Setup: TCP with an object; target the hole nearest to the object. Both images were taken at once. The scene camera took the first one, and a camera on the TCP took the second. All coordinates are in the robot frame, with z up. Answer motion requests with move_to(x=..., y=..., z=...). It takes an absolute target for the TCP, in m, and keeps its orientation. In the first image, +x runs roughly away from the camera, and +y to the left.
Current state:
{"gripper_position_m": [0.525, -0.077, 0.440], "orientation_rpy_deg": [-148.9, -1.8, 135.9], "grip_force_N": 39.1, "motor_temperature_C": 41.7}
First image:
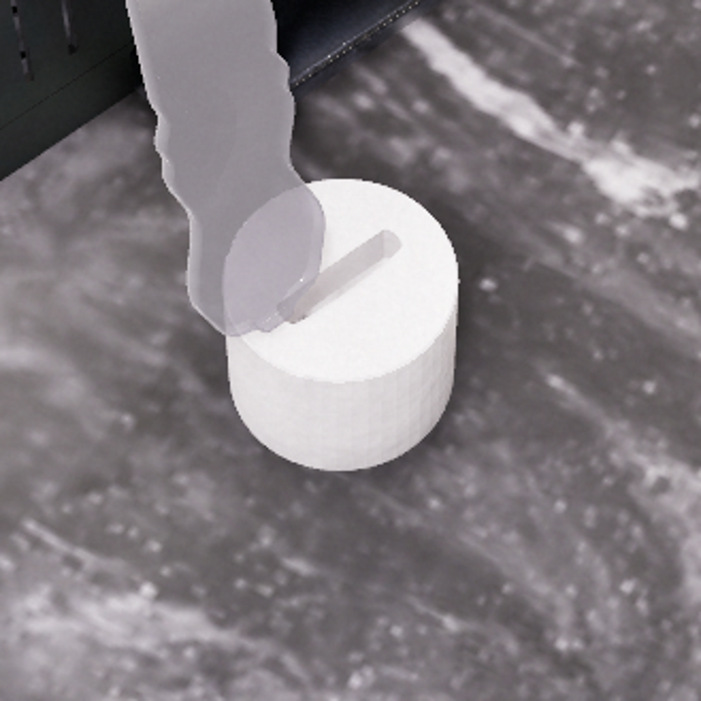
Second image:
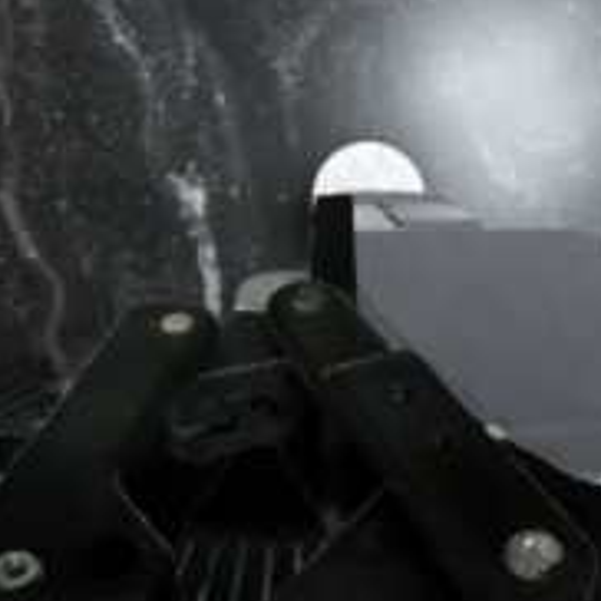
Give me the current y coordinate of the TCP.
-0.077 m
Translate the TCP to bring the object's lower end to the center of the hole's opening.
move_to(x=0.536, y=-0.087, z=0.439)
